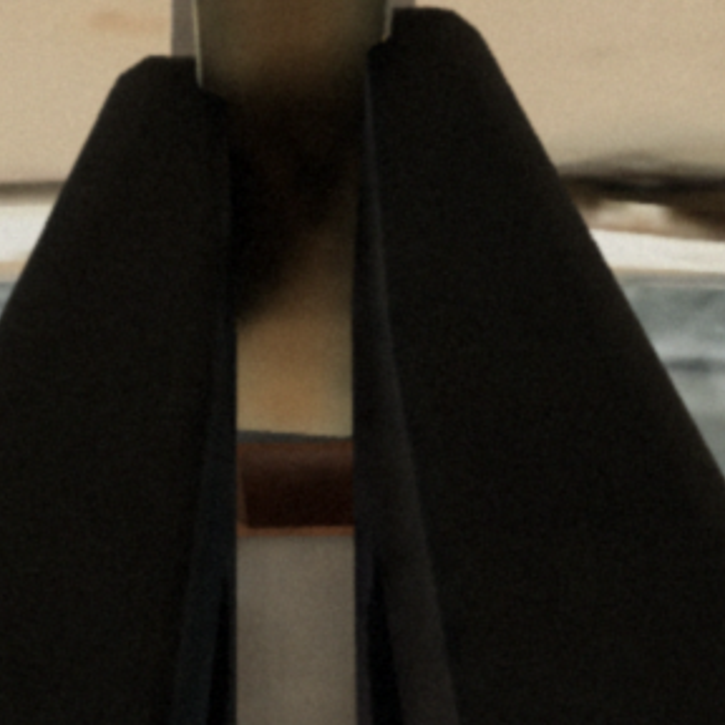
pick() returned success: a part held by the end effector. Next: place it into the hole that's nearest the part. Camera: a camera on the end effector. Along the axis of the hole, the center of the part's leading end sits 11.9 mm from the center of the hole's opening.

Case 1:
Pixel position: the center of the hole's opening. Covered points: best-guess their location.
(302, 488)

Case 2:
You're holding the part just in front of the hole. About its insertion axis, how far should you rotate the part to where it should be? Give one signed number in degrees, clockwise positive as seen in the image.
-5°

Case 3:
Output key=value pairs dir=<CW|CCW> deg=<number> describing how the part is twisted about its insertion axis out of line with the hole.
dir=CW deg=5

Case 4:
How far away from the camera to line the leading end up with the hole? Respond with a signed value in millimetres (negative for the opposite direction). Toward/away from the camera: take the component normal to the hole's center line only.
-0.2

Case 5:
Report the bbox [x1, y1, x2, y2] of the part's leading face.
[219, 367, 363, 443]

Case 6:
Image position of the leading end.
(292, 405)

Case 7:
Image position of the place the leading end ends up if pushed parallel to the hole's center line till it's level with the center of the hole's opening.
(296, 484)

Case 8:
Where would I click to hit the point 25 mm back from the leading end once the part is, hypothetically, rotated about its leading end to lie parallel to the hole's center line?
(279, 144)

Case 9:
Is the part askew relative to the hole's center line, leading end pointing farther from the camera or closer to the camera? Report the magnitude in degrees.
Closer, 7°

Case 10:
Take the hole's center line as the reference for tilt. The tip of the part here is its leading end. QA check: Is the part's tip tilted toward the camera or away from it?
The tip is tilted 7° toward the camera.

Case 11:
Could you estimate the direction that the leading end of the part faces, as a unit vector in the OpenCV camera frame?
[-0.03, 0.49, 0.87]

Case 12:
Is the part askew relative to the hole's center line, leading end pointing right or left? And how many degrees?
Left, 1°

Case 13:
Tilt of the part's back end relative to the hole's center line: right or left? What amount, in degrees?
Right, 1°

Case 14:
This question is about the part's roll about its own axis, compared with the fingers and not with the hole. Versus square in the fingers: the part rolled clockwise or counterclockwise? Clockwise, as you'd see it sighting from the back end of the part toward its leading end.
Clockwise
